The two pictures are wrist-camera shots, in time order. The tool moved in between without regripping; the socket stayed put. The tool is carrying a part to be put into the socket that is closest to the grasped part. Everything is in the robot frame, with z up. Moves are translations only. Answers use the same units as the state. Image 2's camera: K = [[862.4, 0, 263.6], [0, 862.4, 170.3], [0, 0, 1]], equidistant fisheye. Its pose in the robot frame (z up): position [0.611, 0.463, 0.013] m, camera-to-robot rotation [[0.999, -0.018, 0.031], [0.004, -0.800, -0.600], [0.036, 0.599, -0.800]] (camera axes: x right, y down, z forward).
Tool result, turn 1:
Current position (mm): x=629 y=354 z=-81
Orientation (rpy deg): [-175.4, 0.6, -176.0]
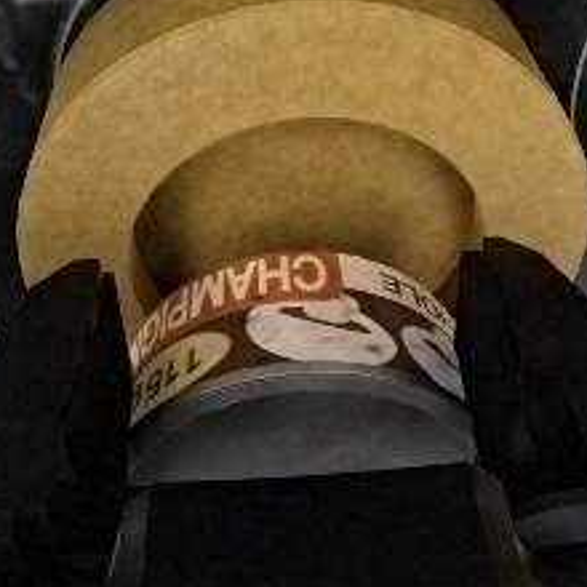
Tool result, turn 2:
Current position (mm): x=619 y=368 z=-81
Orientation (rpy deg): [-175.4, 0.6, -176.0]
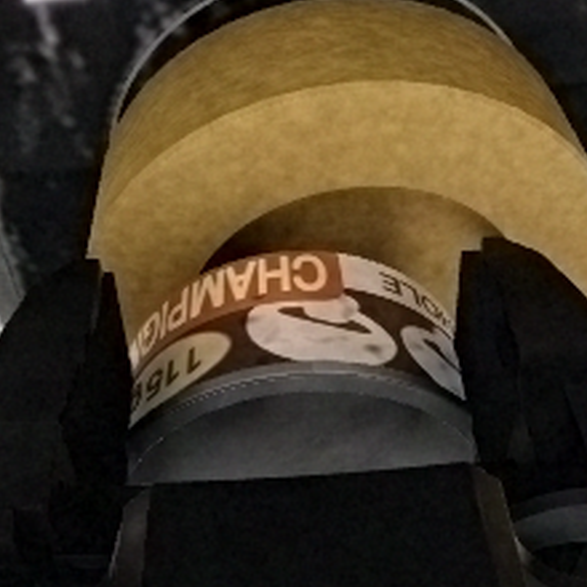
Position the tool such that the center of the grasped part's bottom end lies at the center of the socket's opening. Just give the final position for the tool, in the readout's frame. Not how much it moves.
x=631 y=374 z=-92
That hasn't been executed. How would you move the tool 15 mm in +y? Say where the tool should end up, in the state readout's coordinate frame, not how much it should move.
x=619 y=383 z=-81
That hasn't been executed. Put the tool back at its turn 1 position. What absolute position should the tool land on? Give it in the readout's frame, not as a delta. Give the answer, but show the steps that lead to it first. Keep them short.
Now at x=619 y=368 z=-81
Move by x=10 y=-14 z=0
x: 619 + 10 = 629
y: 368 - 14 = 354
z: -81 + 0 = -81
Answer: x=629 y=354 z=-81
